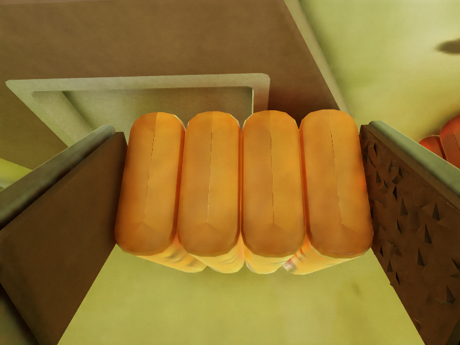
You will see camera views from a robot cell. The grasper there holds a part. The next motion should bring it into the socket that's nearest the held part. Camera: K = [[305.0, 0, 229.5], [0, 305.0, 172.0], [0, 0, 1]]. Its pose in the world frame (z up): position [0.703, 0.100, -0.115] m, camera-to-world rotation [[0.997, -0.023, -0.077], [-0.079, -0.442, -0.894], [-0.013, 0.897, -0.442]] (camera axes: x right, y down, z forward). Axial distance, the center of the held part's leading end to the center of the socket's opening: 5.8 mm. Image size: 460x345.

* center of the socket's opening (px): (167, 152)
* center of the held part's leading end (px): (243, 158)
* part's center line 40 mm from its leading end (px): (243, 267)
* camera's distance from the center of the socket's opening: 12.8 cm
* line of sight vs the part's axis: 66°
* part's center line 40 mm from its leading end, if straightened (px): (244, 266)
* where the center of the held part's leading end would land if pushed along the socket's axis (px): (243, 145)
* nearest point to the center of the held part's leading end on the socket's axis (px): (166, 164)
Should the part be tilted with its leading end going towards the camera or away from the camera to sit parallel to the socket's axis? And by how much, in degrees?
away, 5°
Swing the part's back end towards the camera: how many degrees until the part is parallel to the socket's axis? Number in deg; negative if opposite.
5
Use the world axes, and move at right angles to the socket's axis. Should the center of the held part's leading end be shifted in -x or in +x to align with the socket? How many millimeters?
-x, 31 mm
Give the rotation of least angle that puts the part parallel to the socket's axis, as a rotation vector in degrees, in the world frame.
[-5, 1, 0]
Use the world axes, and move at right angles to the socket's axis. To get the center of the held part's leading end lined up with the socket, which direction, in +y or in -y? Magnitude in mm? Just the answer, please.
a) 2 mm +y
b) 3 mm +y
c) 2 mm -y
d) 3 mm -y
d
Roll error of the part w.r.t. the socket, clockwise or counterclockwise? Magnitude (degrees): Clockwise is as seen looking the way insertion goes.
counterclockwise, 1°
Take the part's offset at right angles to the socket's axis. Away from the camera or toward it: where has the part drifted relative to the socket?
Toward it
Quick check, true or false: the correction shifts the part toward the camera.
False
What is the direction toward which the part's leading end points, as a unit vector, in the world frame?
[0.01, 0.08, -1.00]
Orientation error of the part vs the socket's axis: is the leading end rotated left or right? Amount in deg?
0°
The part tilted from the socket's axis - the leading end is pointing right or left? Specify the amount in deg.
0°
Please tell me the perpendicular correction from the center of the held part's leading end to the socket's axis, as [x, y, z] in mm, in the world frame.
[-31.1, -3.1, 0.0]
